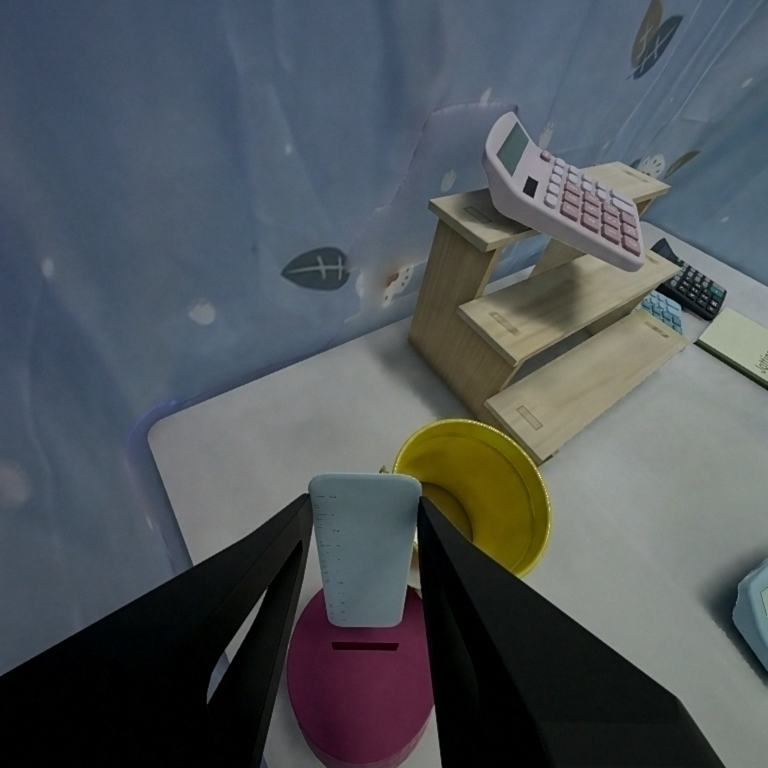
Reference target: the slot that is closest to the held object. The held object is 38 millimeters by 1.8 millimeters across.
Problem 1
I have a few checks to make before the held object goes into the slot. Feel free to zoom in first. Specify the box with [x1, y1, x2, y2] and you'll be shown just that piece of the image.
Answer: [250, 380, 530, 660]
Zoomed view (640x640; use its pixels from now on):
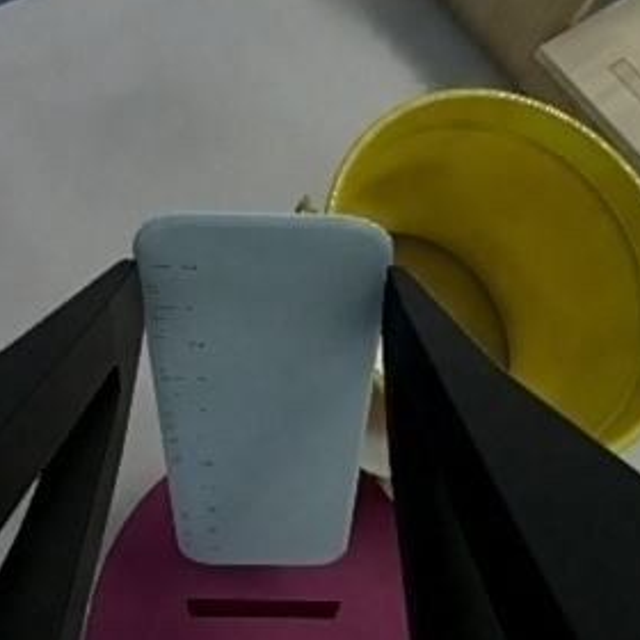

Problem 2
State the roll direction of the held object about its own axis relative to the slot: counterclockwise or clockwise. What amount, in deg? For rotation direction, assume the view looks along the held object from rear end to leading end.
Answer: Counterclockwise, 1°

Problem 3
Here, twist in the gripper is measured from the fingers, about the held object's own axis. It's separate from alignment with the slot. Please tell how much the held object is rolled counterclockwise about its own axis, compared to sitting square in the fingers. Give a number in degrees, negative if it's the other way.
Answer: 1

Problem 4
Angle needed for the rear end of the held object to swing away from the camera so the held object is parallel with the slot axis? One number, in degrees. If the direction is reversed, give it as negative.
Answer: 3

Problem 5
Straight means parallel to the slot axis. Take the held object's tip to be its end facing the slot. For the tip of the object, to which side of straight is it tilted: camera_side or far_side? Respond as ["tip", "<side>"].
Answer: ["tip", "far_side"]

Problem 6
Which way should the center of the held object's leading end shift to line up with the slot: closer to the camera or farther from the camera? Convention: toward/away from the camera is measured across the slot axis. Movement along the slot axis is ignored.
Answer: Farther

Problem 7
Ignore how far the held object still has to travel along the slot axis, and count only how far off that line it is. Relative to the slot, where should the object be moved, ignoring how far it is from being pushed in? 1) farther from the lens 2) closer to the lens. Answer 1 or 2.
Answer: 1

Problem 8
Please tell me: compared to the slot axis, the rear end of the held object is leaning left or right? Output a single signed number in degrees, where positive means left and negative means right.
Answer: -1

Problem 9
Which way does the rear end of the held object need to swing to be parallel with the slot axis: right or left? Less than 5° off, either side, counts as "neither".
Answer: neither
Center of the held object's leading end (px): (262, 562)
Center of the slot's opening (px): (262, 608)
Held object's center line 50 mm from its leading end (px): (262, 459)
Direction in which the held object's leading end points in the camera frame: [-0.03, 0.83, 0.56]
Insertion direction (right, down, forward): [-0.02, 0.86, 0.51]
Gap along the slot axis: 33 mm
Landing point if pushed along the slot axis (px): (264, 623)
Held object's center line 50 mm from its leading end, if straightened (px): (258, 444)
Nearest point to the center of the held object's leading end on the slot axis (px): (260, 548)
